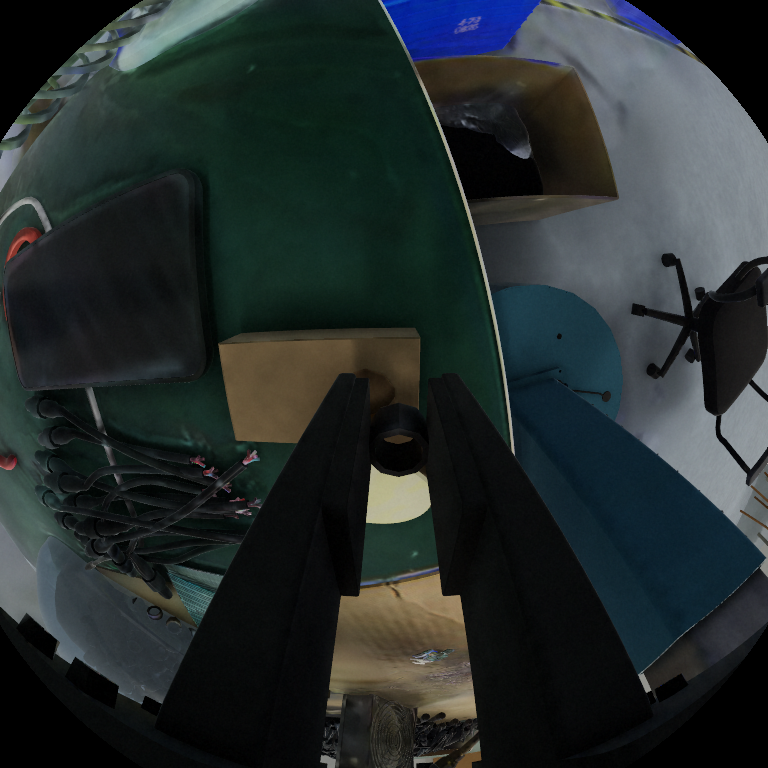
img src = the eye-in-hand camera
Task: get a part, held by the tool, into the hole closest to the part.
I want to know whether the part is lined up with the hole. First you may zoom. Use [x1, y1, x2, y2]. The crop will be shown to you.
[280, 320, 470, 510]
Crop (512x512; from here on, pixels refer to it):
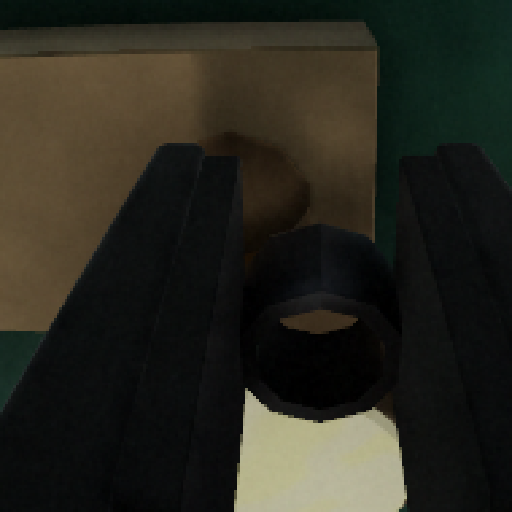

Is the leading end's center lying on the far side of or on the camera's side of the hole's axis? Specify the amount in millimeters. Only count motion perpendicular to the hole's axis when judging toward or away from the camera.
far side, 2.9 mm

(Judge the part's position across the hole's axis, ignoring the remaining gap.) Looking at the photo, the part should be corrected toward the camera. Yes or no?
Yes

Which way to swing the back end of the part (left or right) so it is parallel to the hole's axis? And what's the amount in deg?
0°

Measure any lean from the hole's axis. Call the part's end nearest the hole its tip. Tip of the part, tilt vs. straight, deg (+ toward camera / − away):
8°

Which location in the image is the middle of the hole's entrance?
(232, 208)

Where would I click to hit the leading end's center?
(318, 288)

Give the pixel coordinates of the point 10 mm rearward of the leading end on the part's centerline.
(320, 356)

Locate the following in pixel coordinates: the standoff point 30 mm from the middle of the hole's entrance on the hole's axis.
(207, 357)

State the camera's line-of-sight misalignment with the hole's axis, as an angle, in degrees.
22°

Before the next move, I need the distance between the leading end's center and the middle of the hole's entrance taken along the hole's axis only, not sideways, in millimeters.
12.0 mm

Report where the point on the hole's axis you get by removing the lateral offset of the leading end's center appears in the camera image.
(224, 256)

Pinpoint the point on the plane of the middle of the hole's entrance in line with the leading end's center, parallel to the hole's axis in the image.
(315, 237)
